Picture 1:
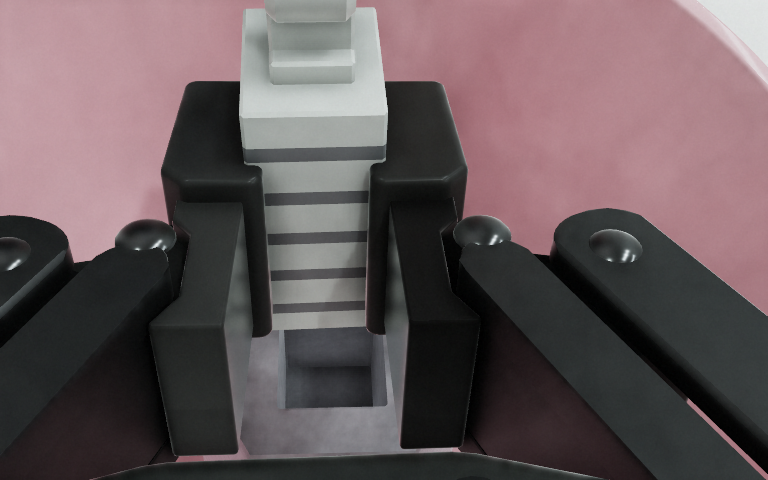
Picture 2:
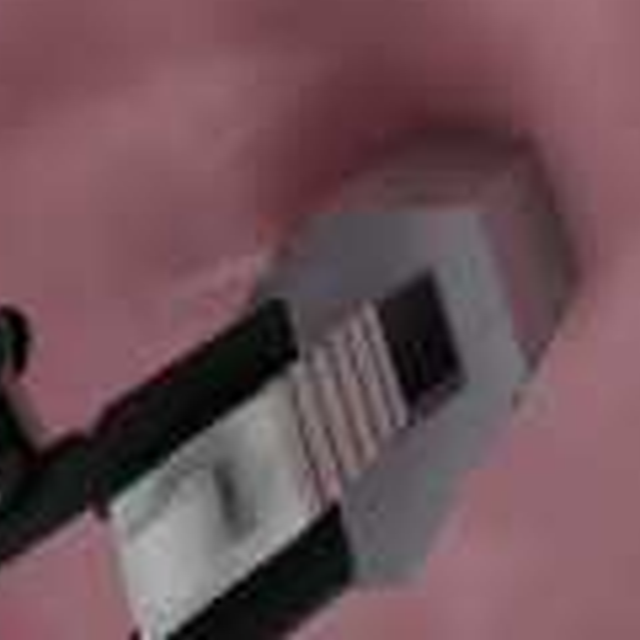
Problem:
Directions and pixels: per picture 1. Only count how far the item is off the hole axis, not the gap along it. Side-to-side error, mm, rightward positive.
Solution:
-1.7 mm

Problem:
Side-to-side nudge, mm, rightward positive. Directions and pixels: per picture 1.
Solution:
1.7 mm

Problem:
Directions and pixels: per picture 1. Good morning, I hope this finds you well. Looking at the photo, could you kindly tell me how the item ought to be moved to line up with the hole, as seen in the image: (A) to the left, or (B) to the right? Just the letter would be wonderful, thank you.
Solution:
B

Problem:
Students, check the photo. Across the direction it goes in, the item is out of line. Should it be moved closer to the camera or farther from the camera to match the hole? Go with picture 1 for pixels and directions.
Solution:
Farther

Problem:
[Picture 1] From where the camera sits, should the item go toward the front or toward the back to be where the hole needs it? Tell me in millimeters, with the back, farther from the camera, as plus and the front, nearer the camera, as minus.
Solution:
+2.3 mm

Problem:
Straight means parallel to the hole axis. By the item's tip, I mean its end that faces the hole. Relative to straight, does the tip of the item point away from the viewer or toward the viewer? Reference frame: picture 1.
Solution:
away

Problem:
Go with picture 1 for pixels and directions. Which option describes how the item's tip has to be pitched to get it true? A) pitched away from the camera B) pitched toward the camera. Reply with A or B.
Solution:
B

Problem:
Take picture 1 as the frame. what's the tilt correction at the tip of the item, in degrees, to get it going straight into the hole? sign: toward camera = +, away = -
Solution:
+4°
